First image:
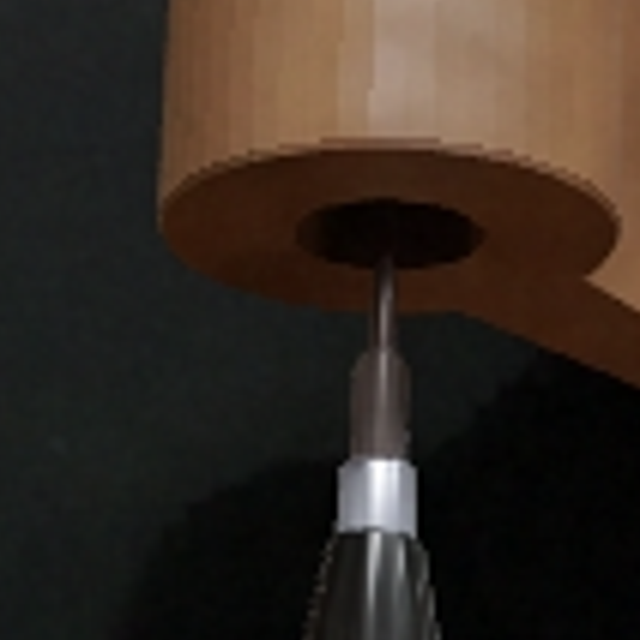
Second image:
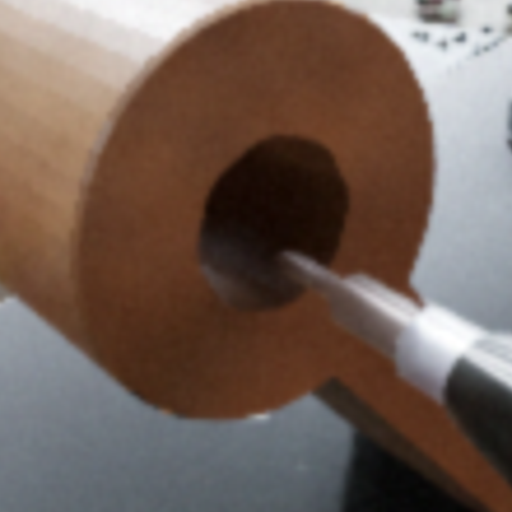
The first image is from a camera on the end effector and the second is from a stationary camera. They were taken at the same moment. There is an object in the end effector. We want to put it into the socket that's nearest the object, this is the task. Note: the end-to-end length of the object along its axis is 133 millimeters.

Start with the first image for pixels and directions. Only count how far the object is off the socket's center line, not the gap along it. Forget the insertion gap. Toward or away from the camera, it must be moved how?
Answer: Toward the camera
